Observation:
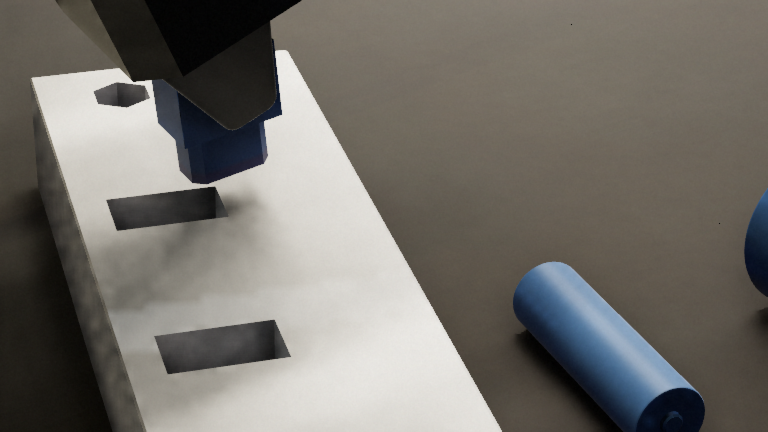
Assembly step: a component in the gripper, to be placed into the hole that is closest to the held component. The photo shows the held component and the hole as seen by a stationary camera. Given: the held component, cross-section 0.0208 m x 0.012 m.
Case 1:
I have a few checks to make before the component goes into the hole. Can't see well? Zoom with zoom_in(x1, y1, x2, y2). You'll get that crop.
zoom_in(80, 0, 470, 390)
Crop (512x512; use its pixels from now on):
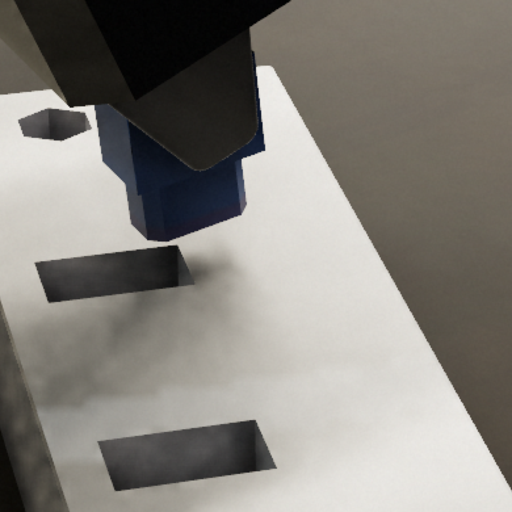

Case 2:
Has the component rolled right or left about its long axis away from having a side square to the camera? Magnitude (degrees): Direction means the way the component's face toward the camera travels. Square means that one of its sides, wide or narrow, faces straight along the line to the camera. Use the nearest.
right, 23 deg

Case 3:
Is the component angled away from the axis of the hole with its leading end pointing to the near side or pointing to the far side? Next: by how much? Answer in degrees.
far side, 4 deg

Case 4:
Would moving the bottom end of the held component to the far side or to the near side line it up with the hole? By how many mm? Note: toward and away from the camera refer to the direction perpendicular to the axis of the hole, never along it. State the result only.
near side, 5.0 mm

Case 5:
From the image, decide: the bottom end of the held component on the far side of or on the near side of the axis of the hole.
far side

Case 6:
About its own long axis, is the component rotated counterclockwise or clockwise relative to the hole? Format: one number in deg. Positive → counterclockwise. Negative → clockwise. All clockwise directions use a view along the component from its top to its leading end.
+15

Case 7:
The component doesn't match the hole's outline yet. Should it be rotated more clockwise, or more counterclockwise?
It should be rotated more clockwise.

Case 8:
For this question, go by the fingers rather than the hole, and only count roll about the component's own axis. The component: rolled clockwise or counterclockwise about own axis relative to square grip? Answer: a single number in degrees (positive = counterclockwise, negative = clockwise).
+1

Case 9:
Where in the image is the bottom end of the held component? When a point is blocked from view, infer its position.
[192, 217]

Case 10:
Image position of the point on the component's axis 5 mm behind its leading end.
[188, 188]

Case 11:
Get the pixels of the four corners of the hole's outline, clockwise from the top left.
[34, 262], [177, 244], [195, 284], [48, 303]

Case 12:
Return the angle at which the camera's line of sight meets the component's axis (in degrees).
59 deg

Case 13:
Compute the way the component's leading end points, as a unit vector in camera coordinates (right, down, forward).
[0.07, 0.83, 0.55]

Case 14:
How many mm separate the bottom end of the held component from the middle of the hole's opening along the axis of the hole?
6.2 mm

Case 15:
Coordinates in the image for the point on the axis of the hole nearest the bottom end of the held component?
[112, 236]

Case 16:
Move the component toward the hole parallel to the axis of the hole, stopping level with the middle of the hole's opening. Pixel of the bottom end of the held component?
[193, 253]

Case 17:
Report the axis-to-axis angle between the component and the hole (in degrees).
6 deg
